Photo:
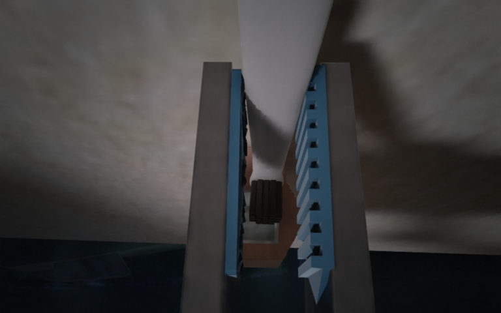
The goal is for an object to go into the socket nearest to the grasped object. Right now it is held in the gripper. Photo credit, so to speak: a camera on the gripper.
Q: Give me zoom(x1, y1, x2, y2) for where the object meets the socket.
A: zoom(200, 130, 340, 270)
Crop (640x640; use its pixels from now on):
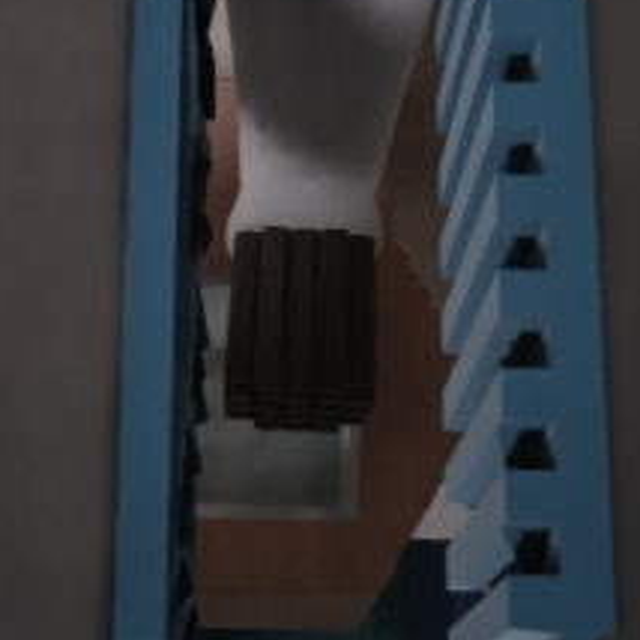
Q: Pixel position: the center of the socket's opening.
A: (263, 393)
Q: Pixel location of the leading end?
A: (298, 342)
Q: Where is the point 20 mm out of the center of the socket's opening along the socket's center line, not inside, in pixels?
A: (263, 349)
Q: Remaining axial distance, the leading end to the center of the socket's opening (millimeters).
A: Unclear from nearly end-on: about 2 to 21 mm. A look from the side would settle it.
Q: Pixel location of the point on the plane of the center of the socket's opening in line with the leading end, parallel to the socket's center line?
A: (296, 368)
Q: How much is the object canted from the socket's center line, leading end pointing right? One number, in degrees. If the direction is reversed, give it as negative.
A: -0.5
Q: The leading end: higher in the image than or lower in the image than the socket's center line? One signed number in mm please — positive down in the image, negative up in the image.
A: -2
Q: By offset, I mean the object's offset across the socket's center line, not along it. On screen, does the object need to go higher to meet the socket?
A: No
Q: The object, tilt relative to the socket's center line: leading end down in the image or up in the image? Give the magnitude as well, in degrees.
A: Down, 0.5°
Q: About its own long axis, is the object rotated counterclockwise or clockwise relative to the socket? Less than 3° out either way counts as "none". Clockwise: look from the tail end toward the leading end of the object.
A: none
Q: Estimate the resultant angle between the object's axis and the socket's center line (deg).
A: 0.7°
